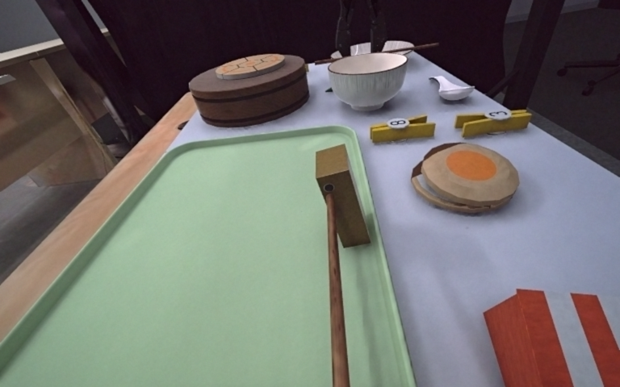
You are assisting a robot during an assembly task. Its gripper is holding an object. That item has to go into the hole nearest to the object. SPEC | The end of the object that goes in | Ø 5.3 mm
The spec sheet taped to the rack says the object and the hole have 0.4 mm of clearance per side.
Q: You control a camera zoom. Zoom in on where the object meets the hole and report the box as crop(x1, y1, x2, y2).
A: crop(290, 150, 390, 250)
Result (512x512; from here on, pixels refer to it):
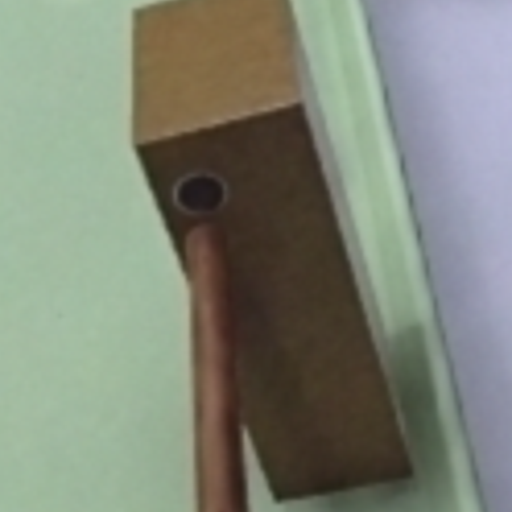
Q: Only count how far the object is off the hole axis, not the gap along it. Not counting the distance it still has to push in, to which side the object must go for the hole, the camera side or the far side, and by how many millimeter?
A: To the camera side, 6 mm.
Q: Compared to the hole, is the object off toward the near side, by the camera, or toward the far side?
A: Toward the far side, 6 mm.
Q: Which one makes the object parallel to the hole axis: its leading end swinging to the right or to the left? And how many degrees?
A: 0°
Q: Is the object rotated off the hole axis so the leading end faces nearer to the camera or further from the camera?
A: further
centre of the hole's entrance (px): (200, 194)
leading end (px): (206, 236)
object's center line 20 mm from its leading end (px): (212, 334)
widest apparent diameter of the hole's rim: 47 px
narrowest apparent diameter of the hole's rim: 37 px
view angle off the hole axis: 38°
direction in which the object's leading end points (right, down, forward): [0.03, -0.57, 0.82]
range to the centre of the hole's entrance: 17.8 cm
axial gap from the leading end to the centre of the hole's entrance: 1 mm
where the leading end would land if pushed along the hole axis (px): (206, 229)
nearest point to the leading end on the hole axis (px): (201, 201)
